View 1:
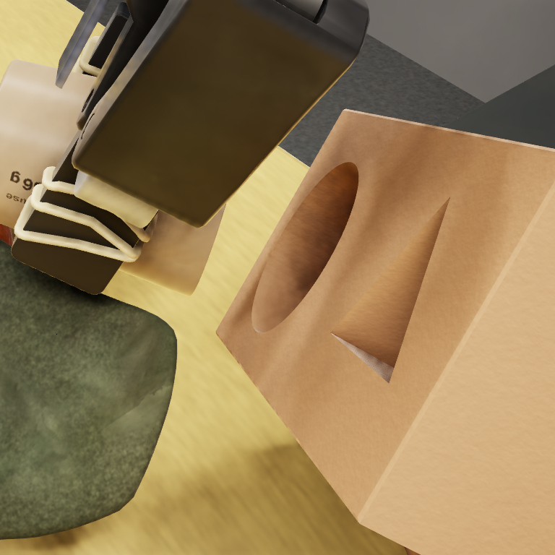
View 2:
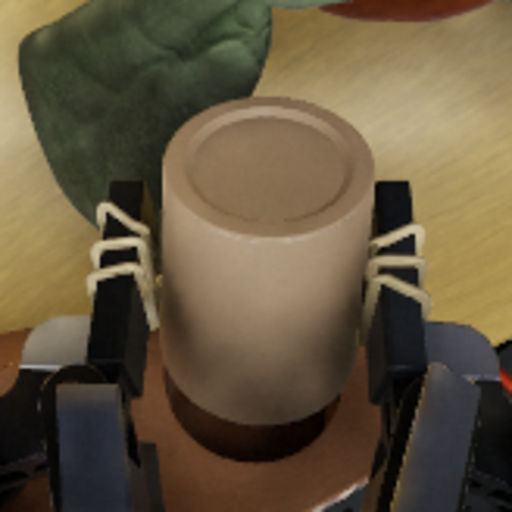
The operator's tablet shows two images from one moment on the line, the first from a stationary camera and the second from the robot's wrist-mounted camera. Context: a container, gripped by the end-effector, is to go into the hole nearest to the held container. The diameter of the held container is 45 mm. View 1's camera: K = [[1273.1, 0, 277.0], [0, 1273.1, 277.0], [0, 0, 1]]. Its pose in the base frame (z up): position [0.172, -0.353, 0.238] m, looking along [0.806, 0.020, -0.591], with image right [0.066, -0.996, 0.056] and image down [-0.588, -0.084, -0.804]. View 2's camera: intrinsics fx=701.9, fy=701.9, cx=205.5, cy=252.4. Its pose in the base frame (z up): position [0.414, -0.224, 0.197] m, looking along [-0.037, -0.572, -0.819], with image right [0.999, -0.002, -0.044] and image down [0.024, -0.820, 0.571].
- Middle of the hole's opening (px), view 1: [303, 246]
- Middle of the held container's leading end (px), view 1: [217, 204]
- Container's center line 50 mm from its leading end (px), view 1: [7, 140]
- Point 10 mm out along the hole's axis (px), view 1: [267, 226]
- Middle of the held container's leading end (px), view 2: [258, 335]
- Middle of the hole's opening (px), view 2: [252, 371]
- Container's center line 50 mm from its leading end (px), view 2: [267, 176]
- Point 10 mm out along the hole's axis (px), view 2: [254, 359]
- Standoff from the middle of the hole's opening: 22.8 mm
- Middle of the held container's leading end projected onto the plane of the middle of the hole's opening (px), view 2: [254, 364]
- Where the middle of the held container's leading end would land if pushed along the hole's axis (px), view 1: [299, 250]
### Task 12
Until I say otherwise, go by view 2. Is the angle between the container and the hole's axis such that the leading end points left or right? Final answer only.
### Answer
Right
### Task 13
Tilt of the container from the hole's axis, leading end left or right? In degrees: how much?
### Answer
Right, 3°
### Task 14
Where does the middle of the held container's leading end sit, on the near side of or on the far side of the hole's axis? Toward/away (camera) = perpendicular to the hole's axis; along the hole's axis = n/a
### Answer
Far side
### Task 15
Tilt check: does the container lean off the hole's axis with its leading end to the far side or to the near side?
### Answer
Near side
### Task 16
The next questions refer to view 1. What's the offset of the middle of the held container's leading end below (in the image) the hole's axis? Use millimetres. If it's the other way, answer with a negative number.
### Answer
1.4
